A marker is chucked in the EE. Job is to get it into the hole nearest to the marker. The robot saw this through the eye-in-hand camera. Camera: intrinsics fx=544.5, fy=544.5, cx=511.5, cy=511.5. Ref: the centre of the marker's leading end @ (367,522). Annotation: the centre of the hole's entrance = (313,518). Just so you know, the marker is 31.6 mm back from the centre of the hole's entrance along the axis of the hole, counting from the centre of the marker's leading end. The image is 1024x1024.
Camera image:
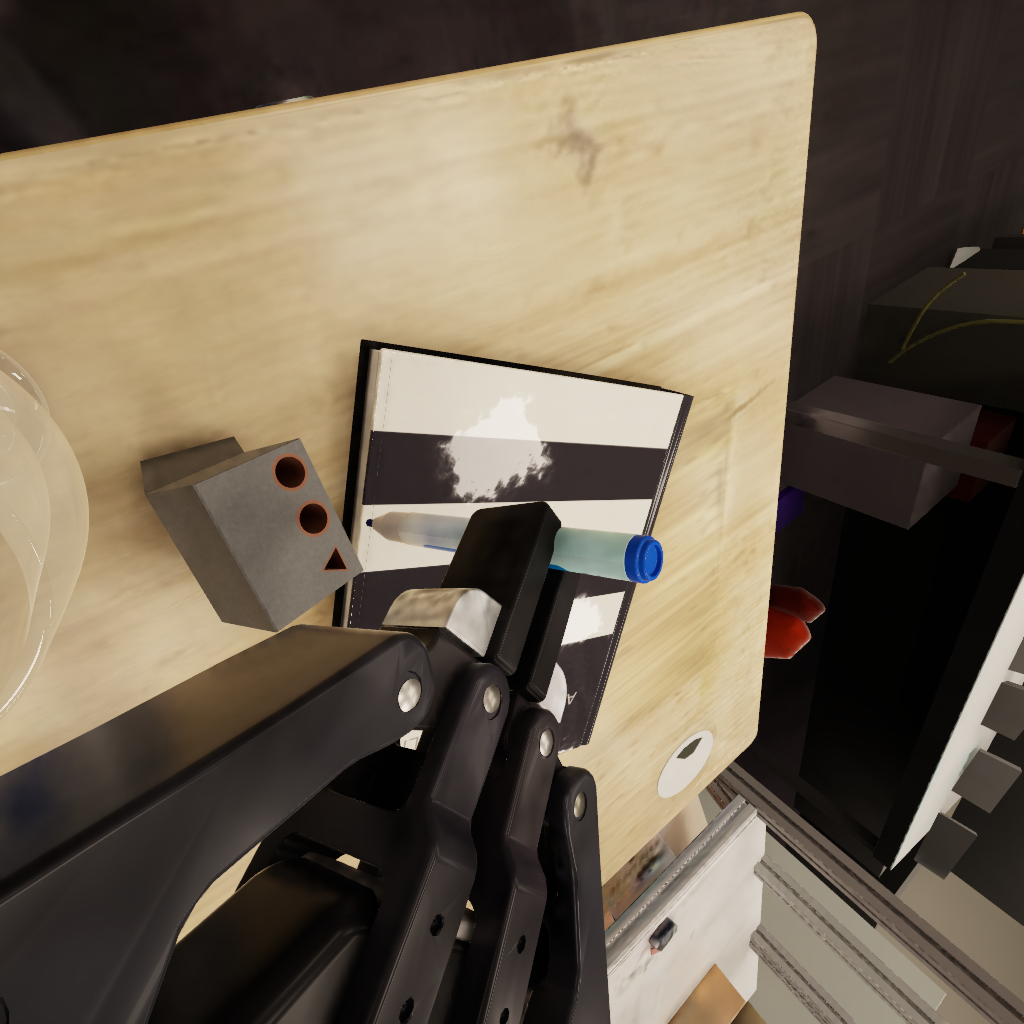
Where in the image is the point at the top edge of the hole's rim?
(312,503)
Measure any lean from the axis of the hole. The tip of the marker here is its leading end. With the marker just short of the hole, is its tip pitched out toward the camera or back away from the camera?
Back away from the camera
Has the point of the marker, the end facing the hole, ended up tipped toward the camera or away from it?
Away from it
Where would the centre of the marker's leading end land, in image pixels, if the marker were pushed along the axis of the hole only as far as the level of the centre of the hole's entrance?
(313,525)
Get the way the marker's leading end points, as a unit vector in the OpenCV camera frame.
[-0.75, -0.06, 0.66]
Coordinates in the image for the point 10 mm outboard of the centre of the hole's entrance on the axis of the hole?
(329,517)
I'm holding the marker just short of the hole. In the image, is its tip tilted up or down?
Up
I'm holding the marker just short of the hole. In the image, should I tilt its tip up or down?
Down
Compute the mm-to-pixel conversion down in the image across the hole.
2.9
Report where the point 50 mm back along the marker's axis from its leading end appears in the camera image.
(480,537)
